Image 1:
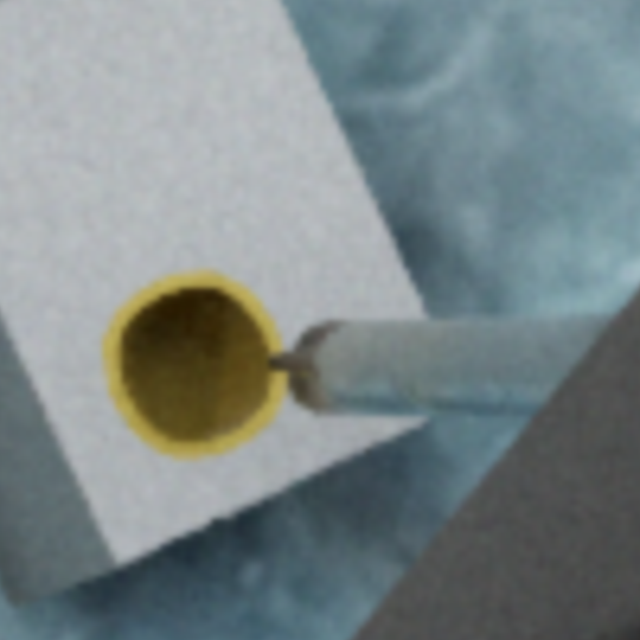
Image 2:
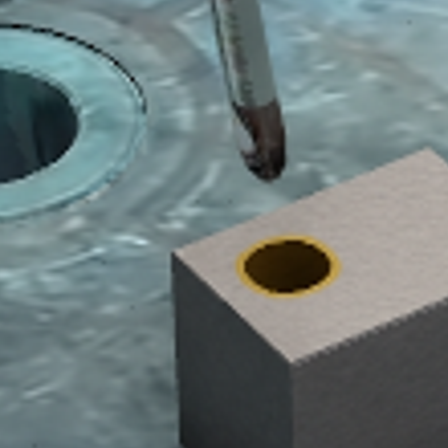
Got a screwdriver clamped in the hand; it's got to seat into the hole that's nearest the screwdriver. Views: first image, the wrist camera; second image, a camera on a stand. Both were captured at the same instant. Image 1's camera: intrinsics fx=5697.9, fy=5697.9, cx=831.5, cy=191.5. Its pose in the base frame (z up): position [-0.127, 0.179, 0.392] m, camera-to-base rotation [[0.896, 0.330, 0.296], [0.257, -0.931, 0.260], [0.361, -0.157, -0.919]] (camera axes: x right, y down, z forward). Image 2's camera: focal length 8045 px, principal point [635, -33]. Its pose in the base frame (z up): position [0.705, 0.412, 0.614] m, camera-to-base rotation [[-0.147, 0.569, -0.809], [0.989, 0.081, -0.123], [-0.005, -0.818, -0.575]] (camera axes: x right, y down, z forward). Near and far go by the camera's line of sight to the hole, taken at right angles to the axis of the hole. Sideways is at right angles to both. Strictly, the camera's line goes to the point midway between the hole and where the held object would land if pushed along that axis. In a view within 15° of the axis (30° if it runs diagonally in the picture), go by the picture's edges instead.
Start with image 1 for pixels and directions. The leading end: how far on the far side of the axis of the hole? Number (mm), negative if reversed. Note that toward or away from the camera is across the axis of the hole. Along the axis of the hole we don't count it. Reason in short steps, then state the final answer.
Image 1: leading end at [292, 366], hole at [195, 364]
Image 2: leading end at [269, 179], hole at [287, 266]
Let g be the gap along the axis, d the offset away from image 1's camera, and s the offset downward in image 1
s ≈ 2.8 mm
In image 1 it looks 5.4 mm out along the axis: 0.29 g + 0.96 d - 0.01 s = 5.4
In image 2 it looks 10.4 mm out along the axis: 0.8 g - 0.51 d - 0.32 s = 10.4
Solving: g = 14.9 mm, d = 1.2 mm
Final answer: 1.2
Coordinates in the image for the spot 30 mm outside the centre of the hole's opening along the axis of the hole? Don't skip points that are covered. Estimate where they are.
[322, 301]
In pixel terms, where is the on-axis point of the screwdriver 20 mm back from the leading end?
[396, 367]
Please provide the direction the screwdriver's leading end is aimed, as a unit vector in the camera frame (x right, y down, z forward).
[-0.40, 0.03, 0.92]
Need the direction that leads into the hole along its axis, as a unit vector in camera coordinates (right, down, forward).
[-0.36, 0.16, 0.92]
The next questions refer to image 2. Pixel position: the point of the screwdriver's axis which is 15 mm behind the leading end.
[250, 83]
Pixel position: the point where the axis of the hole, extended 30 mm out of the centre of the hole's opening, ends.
[280, 63]
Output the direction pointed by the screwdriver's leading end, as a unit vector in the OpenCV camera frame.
[0.13, 0.77, 0.62]
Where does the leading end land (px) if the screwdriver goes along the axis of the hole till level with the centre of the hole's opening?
[273, 279]
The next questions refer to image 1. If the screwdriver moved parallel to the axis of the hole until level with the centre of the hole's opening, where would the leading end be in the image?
[230, 396]
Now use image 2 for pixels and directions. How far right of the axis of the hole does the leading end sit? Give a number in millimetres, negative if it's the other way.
-1.8
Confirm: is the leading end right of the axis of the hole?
no
